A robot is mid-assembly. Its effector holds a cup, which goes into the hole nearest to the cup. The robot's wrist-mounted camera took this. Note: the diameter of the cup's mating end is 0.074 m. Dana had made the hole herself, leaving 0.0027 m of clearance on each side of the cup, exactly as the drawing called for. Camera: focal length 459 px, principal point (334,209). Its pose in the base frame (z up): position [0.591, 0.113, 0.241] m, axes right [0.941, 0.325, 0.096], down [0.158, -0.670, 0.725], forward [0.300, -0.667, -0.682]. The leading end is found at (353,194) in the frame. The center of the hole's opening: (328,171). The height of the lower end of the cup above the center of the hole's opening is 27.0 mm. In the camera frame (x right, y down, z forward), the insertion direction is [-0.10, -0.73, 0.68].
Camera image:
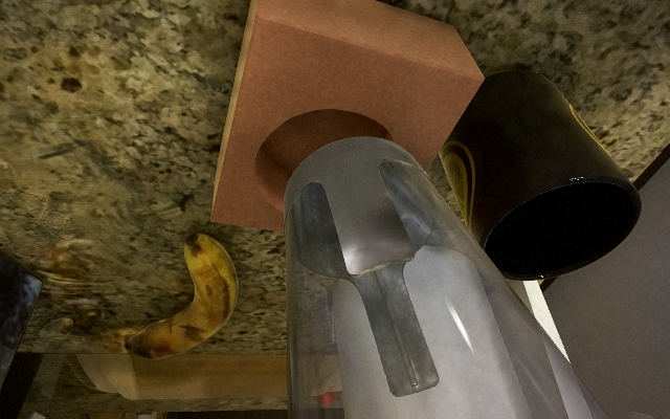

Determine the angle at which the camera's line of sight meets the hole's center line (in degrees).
42 degrees

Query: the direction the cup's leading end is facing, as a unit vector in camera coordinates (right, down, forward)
[-0.18, -0.63, 0.75]

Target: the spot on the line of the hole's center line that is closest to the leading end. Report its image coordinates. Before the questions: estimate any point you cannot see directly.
(332,207)

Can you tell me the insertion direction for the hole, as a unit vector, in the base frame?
[0.00, 0.00, -1.00]

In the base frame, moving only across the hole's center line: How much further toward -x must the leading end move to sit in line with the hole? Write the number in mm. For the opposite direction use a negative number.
+6.8

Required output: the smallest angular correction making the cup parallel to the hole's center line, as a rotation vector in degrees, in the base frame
[8, -2, 0]

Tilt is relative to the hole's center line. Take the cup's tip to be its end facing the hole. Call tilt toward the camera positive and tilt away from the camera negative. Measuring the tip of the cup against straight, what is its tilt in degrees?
-6°

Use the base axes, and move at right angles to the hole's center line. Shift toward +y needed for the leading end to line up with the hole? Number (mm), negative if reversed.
-11.0

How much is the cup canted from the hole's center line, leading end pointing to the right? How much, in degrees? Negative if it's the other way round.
-6

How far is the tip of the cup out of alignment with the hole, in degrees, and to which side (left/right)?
6 degrees, left

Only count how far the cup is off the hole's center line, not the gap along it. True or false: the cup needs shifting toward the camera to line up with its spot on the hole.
False

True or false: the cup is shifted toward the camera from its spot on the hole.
True

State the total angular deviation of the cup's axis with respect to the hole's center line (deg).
8 degrees
